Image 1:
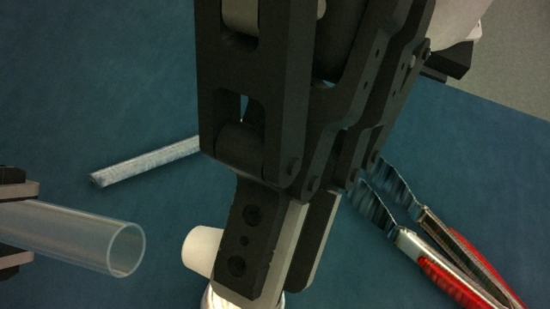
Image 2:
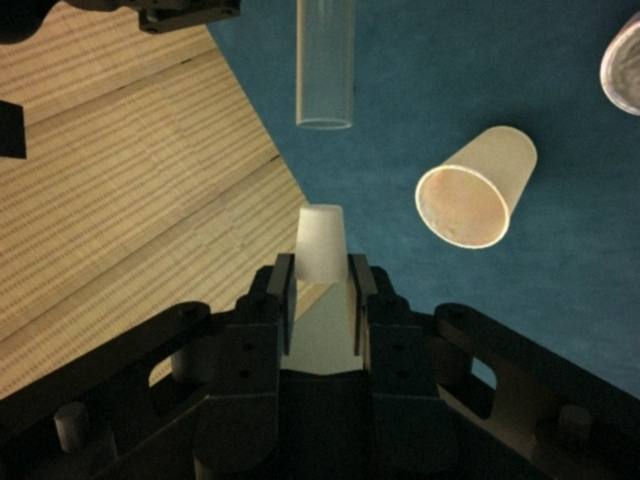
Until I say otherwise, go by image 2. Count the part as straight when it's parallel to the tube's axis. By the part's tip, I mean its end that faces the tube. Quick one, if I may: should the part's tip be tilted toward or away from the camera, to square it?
Away

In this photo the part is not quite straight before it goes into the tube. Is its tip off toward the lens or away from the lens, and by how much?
Toward the lens, 4°

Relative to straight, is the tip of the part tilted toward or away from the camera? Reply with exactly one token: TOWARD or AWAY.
TOWARD

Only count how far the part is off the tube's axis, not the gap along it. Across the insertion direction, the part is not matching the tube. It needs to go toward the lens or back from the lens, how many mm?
Back from the lens, 8 mm.
